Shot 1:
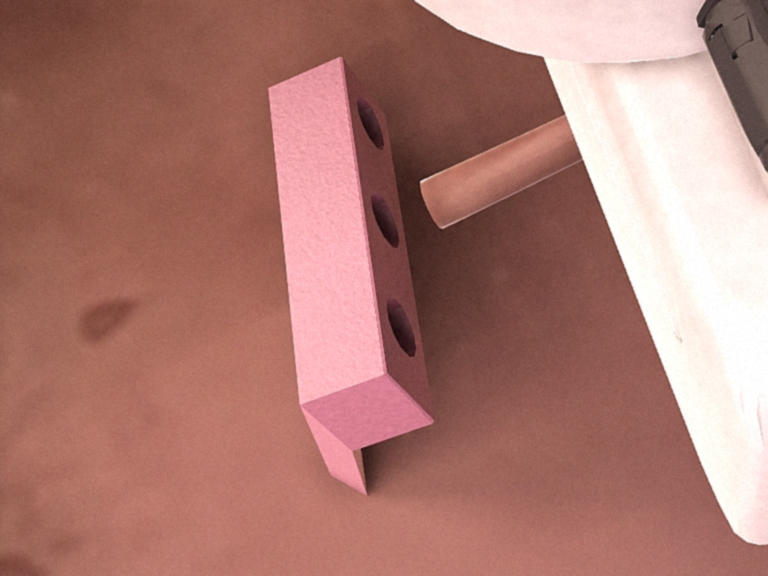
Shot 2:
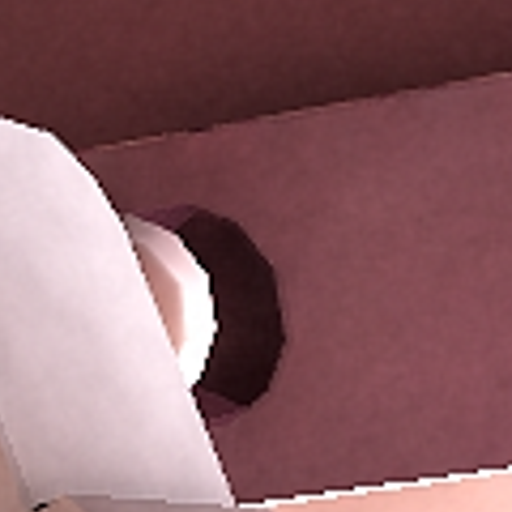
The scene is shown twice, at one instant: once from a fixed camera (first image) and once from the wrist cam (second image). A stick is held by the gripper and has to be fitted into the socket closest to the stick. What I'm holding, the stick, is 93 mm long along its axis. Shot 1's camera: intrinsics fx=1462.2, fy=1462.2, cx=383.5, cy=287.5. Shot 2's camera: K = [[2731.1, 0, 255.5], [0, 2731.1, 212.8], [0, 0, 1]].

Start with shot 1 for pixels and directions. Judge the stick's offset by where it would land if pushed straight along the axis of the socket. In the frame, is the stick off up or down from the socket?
down

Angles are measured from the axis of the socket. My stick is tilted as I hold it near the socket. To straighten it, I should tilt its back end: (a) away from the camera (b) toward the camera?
b

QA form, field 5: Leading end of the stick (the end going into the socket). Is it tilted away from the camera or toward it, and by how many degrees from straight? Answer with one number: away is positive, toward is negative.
-2°

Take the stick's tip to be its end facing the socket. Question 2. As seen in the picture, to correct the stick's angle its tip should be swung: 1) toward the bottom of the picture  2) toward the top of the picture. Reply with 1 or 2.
2

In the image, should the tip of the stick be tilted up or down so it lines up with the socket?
up

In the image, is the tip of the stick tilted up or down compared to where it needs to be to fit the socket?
down
